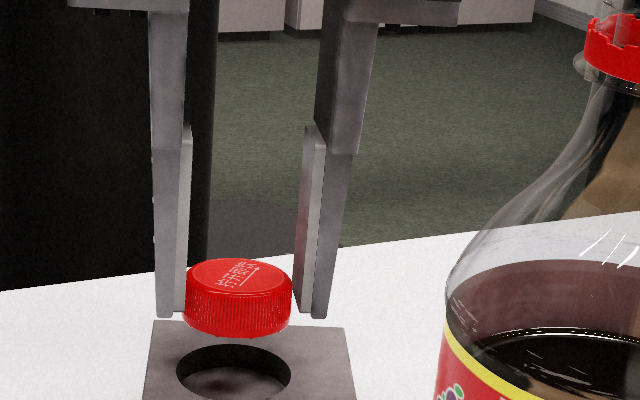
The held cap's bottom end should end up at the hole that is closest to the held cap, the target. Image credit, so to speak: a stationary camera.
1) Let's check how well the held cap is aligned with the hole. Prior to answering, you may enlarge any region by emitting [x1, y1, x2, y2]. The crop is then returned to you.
[120, 190, 330, 400]
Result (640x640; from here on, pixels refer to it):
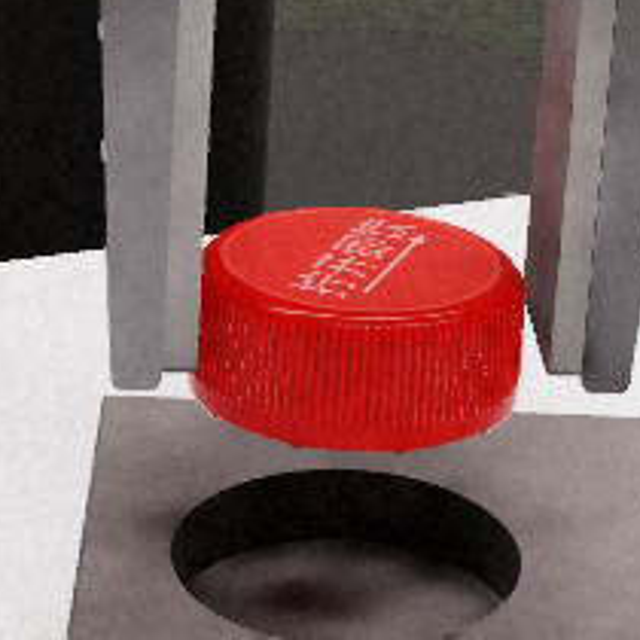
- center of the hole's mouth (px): (346, 554)
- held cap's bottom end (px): (352, 388)
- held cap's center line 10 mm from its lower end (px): (359, 284)
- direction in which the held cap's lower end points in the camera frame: [-0.09, 0.95, 0.30]
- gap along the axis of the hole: 14.6 mm
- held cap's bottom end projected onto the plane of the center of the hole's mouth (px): (343, 530)
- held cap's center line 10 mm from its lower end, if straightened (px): (358, 288)
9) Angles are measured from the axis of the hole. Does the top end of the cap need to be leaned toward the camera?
Yes
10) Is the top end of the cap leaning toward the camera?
No
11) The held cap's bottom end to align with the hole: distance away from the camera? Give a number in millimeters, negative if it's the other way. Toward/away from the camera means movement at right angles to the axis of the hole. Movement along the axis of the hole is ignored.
-4.1
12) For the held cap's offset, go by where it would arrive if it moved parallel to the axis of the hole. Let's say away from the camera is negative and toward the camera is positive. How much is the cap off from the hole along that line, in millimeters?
-4.1 mm
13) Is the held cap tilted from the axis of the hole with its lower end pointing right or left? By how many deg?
0°
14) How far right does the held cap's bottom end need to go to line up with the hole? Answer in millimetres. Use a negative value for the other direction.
+0.4
